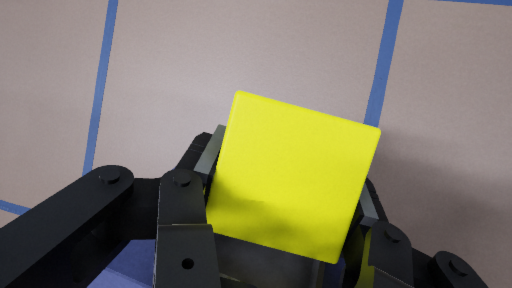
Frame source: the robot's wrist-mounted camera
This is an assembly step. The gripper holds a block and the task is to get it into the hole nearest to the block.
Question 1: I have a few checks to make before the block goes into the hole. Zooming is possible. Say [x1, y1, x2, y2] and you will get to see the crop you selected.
[110, 28, 370, 288]
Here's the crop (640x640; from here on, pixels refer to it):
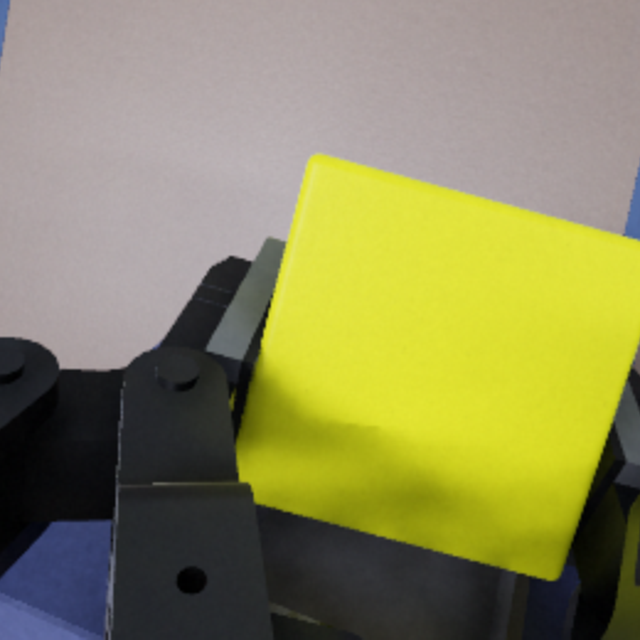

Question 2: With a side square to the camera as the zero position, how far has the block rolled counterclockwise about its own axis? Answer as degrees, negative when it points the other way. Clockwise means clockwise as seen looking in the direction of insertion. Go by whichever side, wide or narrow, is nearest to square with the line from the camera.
7.6

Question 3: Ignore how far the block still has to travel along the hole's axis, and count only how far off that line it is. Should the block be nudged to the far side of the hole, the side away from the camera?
Yes

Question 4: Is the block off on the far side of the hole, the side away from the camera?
No
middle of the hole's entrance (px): (378, 500)
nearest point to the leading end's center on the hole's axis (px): (387, 448)
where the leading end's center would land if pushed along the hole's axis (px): (377, 522)
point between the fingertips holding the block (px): (420, 336)

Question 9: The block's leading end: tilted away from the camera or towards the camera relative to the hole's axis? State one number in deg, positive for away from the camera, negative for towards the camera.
-21.6

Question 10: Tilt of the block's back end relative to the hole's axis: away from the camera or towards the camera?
away
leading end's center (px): (387, 470)
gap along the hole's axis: 13.2 mm

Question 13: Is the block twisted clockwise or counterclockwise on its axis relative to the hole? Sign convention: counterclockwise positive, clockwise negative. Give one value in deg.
13.6

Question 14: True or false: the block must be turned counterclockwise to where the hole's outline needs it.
False

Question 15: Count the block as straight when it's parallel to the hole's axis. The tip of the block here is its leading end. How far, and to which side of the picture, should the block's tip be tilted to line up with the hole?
5.3° to the right
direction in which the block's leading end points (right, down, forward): [-0.26, 0.96, 0.14]
